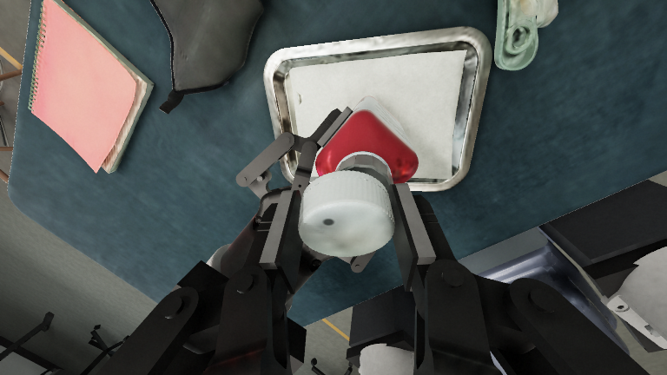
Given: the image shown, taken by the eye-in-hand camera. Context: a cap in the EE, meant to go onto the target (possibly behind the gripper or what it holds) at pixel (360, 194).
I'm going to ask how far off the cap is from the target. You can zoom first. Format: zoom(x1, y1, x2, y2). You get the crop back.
zoom(270, 120, 420, 270)
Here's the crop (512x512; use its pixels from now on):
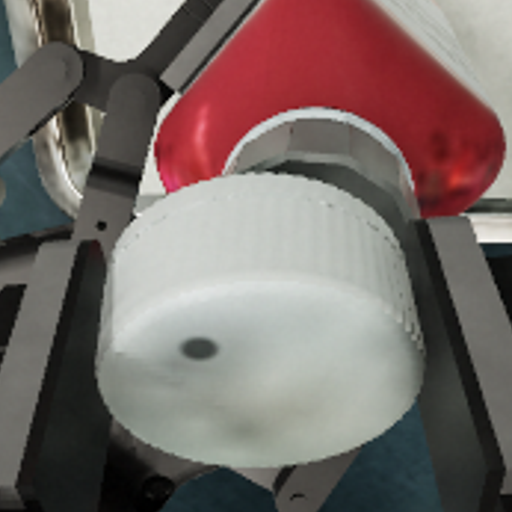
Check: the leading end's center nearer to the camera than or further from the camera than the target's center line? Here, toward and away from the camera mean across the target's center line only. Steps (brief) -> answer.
Leading end at (254, 283), target at (307, 256)
Gap along the axis ≈ 13.8 mm
Pushed straight on, it lands at (266, 237)
Its miss has a component of 10.1 px nearer to the camera
Scale that way ≈ 5.62 px/mm
Offset = 10.1 / 5.62 = 1.8 mm
Answer: nearer
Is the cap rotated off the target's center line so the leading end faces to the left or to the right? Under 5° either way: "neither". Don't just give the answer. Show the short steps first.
Leading end at (254, 283)
10 mm back along its center line: (257, 340)
If it were straight, that would be at (244, 323)
The difference has a component of 15.9 px to the right
At about 7.77 px/mm, that's 15.9 / 7.77 = 2.0 mm
Its rear end leans asin(2.0 / 10) = 12° that way, so its leading end points to the left
Answer: left
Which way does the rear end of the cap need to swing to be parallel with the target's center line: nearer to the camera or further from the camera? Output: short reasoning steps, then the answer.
Leading end at (254, 283)
10 mm back along its center line: (257, 340)
If it were straight, that would be at (244, 323)
The difference has a component of 17.1 px further from the camera
At about 6.36 px/mm, that's 17.1 / 6.36 = 2.7 mm
Its rear end leans asin(2.7 / 10) = 16° that way, so its leading end points nearer to the camera
Answer: nearer
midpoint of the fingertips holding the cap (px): (255, 306)
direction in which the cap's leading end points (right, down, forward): [0.00, -0.70, 0.72]
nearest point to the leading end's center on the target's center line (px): (300, 303)
